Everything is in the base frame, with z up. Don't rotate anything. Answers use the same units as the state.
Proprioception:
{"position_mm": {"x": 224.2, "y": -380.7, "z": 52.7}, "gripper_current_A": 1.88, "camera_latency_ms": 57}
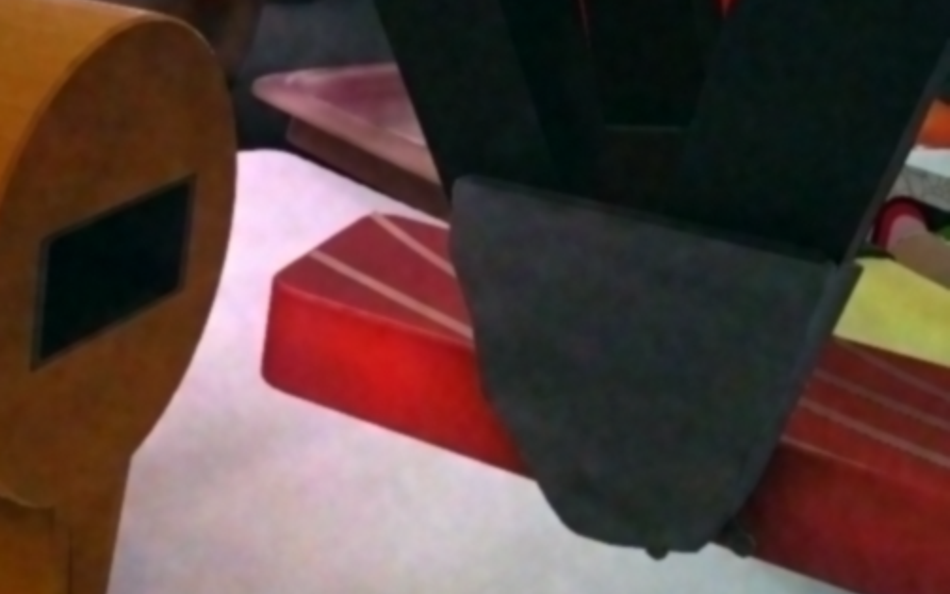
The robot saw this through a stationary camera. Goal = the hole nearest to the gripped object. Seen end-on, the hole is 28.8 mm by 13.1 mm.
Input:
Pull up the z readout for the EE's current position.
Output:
52.7 mm
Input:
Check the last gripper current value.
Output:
1.88 A
